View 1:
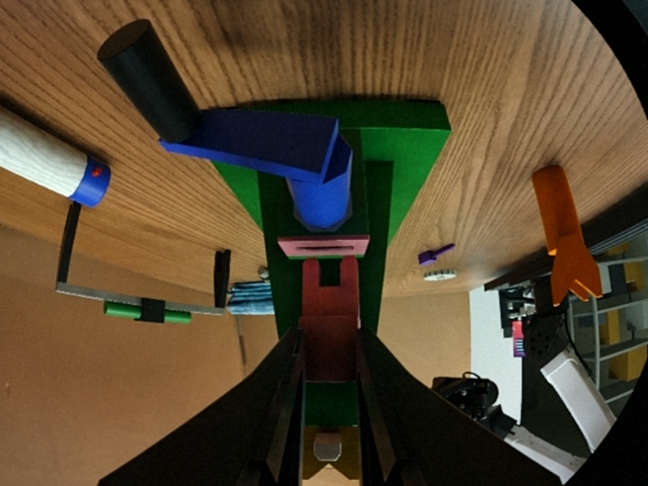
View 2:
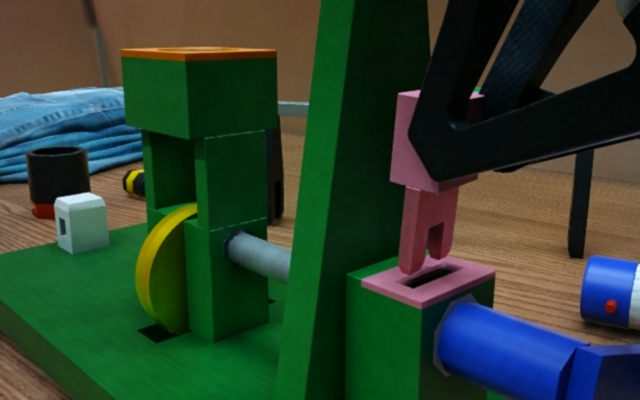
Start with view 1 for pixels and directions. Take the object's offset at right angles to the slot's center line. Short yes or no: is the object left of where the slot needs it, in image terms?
No

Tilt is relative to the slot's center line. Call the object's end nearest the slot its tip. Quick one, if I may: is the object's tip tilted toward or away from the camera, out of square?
Away

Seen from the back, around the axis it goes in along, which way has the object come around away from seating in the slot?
Counterclockwise

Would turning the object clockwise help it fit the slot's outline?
Yes.

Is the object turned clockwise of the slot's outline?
No.

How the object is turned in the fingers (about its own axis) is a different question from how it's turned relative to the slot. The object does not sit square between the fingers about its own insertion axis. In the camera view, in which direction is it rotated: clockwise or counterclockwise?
Counterclockwise

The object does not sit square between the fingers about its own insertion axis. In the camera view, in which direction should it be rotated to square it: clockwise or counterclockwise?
Clockwise

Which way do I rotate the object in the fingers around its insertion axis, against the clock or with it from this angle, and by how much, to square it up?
With the clock, 9°
